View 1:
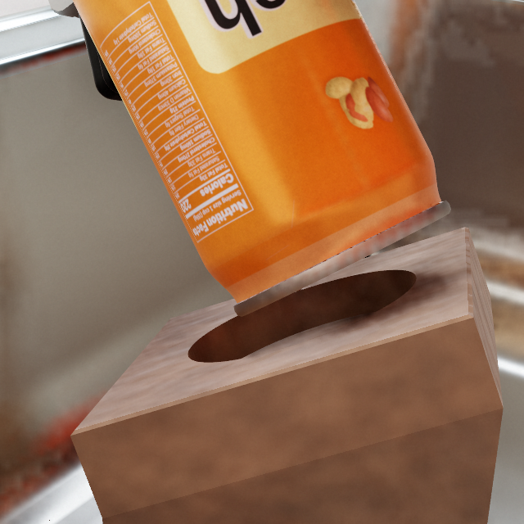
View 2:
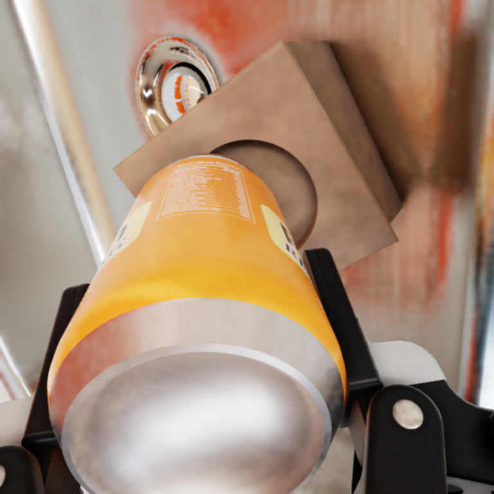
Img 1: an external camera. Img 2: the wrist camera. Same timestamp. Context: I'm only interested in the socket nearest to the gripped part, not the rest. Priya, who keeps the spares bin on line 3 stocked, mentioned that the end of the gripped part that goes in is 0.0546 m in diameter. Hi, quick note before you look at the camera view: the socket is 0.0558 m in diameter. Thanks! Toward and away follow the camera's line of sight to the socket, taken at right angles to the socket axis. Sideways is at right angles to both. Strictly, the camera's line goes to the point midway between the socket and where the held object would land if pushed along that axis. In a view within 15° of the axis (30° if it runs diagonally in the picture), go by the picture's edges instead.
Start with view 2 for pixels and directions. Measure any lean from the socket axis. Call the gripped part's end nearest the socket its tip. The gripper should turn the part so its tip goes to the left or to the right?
So the tip goes to the right.
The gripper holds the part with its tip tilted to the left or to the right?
The tip is tilted to the left.
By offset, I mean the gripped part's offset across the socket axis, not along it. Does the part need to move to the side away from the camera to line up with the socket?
No
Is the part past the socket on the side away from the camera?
Yes
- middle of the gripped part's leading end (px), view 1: (344, 265)
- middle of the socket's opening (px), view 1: (301, 313)
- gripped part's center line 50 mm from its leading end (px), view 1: (244, 64)
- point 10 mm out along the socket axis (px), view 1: (287, 273)
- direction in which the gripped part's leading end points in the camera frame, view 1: [0.45, 0.89, -0.02]
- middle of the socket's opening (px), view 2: (250, 207)
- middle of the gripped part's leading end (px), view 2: (207, 218)
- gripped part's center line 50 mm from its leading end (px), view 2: (205, 283)
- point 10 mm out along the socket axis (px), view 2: (247, 215)
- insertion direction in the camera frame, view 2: [0.13, -0.41, 0.90]
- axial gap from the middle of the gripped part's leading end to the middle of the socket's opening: 9.4 mm
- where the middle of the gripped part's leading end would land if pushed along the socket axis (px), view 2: (212, 210)
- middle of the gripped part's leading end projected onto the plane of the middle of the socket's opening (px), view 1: (358, 303)
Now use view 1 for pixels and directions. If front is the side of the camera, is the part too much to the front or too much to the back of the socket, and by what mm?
Too much to the front, 9.8 mm.
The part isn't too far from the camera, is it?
No, it isn't.
